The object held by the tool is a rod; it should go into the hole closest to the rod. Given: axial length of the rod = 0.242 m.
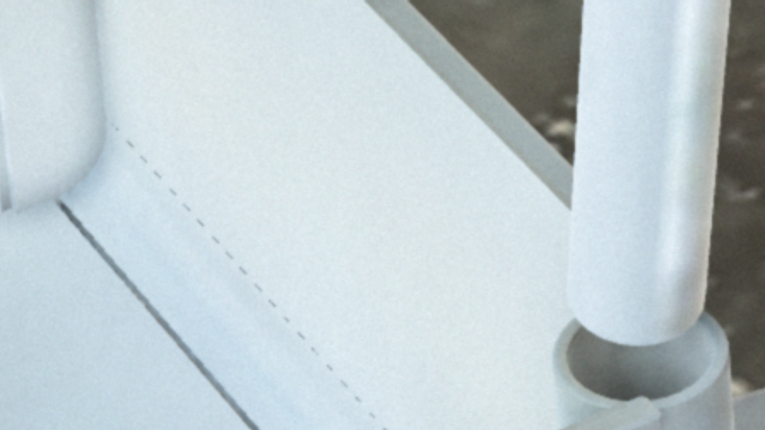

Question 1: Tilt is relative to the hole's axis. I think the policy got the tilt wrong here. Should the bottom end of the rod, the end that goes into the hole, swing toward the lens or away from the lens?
toward
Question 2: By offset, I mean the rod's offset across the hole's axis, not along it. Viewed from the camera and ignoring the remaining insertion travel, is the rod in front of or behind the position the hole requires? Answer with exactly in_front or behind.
behind
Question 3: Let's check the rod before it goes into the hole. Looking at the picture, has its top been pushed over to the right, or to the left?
Right
